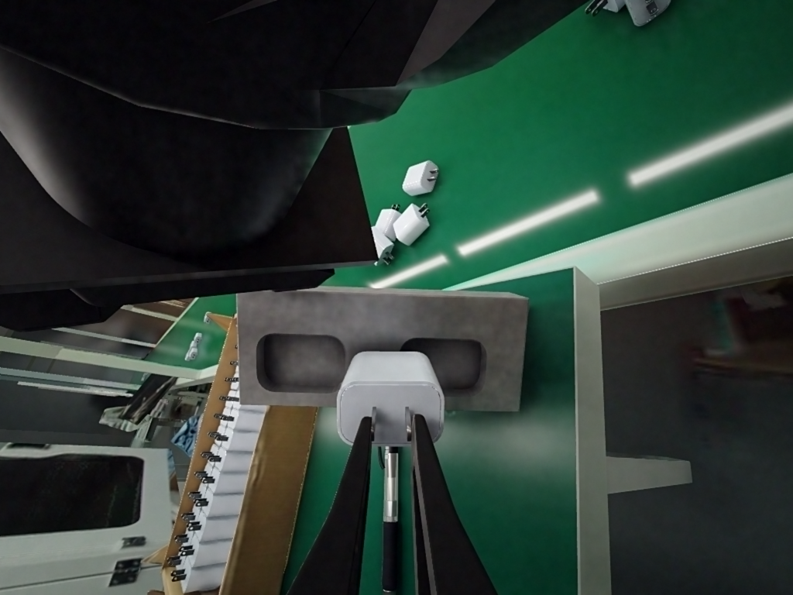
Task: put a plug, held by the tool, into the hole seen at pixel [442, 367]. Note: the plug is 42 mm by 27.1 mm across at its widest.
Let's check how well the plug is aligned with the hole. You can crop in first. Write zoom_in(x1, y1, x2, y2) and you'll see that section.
zoom_in(270, 230, 570, 530)
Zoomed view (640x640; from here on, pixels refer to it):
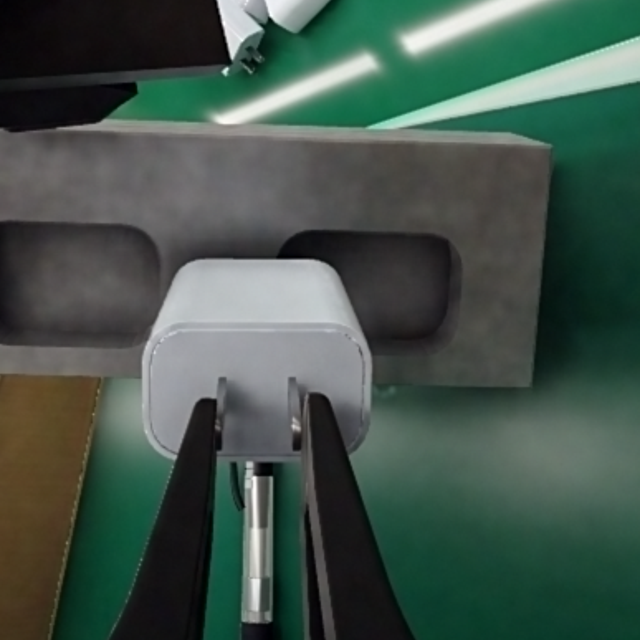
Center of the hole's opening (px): x=367, y=294
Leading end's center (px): x=257, y=312
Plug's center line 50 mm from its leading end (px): x=257, y=413
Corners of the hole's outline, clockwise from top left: x=276, y=228, x=465, y=234, x=456, y=357, x=271, y=352
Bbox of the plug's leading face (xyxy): [171, 258, 342, 365]
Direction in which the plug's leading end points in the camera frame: [-0.02, -0.10, 1.00]
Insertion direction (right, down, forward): [-0.01, -0.12, 0.99]
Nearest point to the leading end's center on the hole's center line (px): x=371, y=301
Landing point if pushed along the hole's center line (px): x=257, y=303
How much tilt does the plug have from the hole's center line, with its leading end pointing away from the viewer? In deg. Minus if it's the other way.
2
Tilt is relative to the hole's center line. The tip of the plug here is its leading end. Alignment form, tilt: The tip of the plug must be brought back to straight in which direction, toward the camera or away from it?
The tip must be brought back 2° toward the camera.
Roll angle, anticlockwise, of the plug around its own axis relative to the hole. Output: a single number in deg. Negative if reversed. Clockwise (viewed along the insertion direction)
1
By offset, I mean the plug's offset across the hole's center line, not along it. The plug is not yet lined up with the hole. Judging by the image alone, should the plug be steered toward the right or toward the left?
Toward the right
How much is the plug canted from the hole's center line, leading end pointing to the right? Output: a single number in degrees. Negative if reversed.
-1
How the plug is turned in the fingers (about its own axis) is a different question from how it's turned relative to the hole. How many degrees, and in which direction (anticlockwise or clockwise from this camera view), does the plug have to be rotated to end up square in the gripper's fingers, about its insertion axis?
2°, clockwise
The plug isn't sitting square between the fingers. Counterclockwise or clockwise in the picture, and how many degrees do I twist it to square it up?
Clockwise, 2°
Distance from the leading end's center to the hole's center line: 28.2 mm
